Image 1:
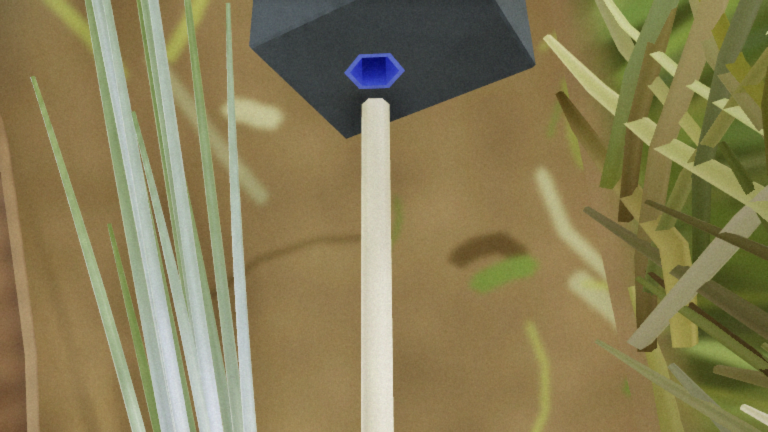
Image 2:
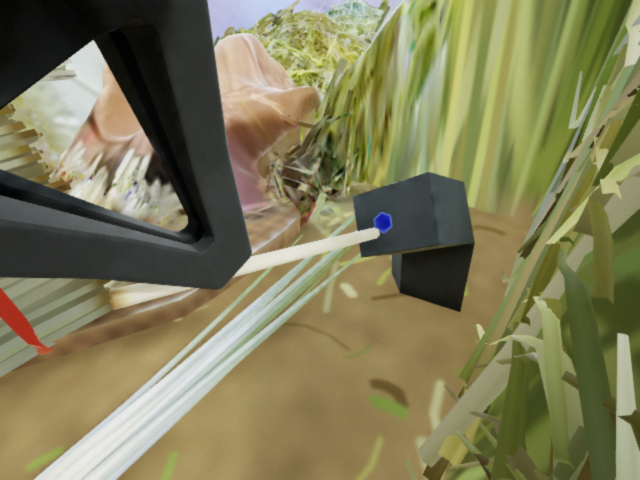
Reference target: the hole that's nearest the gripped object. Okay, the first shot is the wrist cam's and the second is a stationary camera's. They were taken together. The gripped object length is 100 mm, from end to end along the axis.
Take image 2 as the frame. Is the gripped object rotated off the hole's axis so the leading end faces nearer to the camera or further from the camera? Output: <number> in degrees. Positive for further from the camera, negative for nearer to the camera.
-4

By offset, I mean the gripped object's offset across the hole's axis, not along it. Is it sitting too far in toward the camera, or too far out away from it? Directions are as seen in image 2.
Too far out away from it

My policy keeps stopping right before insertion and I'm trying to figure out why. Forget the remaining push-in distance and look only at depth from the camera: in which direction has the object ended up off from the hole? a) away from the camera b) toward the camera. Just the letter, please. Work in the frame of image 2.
a

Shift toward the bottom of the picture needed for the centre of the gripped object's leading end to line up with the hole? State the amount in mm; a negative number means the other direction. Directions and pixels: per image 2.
-4.5

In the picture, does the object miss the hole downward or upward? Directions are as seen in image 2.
It misses downward in the picture.
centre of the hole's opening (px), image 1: [374, 71]
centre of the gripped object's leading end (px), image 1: [375, 104]
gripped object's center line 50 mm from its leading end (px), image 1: [377, 397]
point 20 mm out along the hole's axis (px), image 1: [376, 168]
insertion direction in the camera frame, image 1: [-0.02, -0.85, 0.52]
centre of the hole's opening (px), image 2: [382, 222]
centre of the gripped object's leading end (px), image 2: [375, 232]
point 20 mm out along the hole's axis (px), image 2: [354, 221]
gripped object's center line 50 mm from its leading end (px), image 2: [282, 256]
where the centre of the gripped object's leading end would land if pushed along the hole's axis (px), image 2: [379, 232]
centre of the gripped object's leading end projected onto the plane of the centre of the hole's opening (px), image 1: [375, 89]
